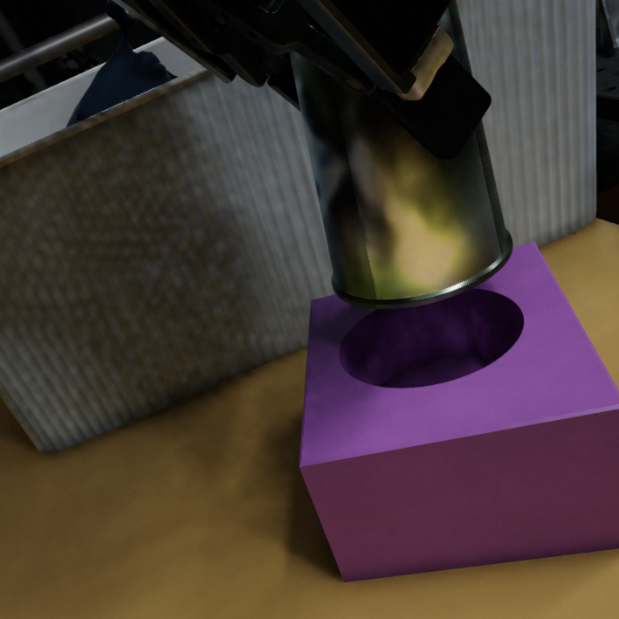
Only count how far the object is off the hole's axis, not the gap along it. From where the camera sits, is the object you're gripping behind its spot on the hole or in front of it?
Behind

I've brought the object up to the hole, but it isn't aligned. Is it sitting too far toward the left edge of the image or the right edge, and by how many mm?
The right edge, 3 mm

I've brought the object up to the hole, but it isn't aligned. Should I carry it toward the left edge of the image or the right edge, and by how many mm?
The left edge, 3 mm

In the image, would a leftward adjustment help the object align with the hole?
Yes
